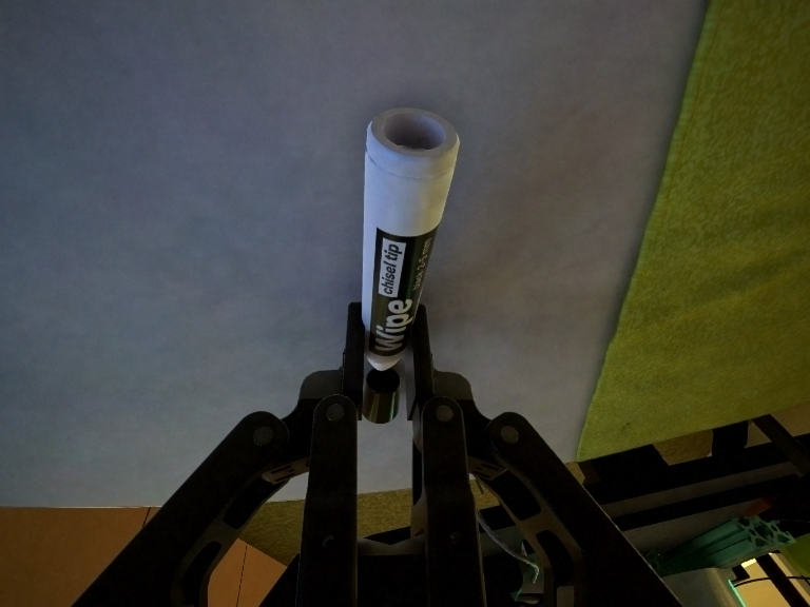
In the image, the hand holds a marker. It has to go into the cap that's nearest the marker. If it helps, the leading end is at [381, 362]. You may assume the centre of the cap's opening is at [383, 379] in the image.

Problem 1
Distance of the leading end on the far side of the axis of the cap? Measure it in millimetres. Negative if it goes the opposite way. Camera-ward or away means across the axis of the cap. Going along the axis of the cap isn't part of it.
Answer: 0

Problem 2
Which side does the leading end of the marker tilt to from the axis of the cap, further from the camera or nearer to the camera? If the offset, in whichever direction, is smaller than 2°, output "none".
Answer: Further
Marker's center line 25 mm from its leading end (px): [385, 336]
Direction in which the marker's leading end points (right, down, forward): [-0.11, 0.55, 0.83]

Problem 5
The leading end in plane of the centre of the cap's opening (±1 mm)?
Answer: No
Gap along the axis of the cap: 12 mm
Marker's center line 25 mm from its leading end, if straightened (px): [386, 321]
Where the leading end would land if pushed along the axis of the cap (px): [379, 379]
